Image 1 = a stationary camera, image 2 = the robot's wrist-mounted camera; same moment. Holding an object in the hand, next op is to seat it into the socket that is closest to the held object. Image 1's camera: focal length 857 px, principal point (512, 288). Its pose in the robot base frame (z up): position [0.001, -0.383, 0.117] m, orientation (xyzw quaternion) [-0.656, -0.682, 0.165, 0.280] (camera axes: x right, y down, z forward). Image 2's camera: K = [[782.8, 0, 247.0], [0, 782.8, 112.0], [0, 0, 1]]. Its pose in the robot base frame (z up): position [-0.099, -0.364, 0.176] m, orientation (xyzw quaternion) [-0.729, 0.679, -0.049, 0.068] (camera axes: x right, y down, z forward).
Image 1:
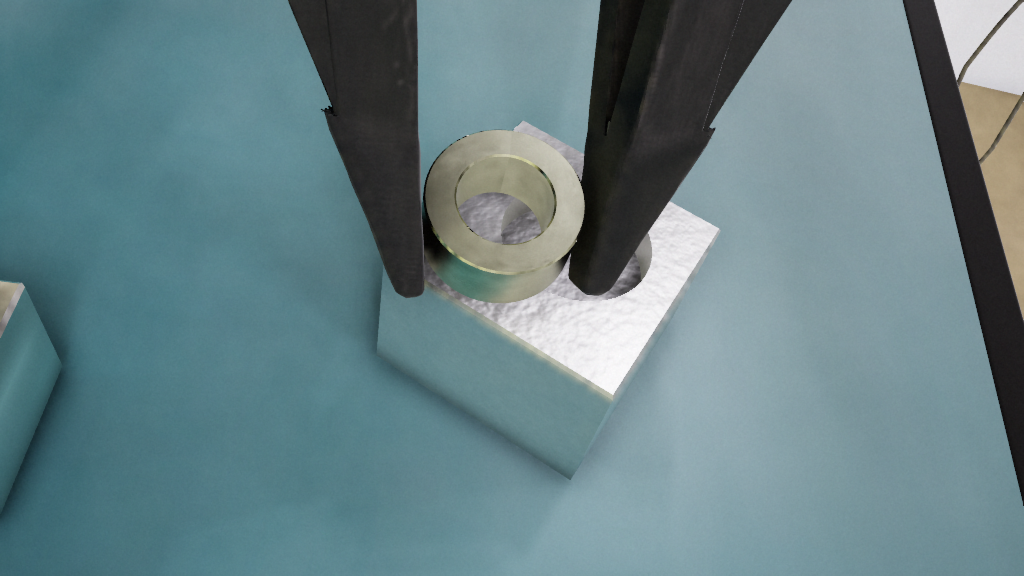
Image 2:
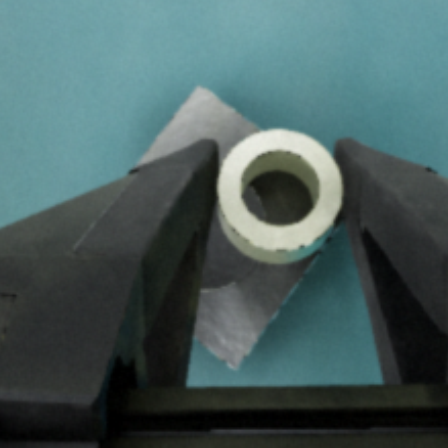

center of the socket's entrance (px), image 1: (577, 238)
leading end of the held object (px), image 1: (495, 233)
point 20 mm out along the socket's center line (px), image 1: (605, 157)
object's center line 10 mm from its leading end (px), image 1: (504, 204)
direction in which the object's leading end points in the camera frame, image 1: [-0.14, 0.39, 0.91]
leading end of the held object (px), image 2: (276, 204)
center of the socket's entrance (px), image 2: (203, 227)
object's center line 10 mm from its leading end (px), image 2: (279, 190)
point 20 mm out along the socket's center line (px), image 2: (195, 225)
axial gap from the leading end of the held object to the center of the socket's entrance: 5.7 mm
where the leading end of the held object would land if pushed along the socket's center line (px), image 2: (276, 206)
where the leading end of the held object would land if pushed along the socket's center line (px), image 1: (490, 255)
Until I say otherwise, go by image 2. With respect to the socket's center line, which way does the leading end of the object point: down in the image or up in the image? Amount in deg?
down, 14°
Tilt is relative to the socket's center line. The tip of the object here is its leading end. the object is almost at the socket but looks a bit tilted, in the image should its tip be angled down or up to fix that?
its tip should be angled up.
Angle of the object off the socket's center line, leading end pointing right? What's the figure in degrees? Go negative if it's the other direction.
-2
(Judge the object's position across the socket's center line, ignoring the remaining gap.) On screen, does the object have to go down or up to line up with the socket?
Down
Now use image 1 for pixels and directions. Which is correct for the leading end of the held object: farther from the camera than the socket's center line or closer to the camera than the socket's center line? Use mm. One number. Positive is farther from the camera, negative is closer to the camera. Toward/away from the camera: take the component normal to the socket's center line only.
-9.3
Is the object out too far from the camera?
No
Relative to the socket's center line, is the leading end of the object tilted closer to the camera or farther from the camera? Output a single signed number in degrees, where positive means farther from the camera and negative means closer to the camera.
14
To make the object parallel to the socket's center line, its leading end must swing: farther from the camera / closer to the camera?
closer
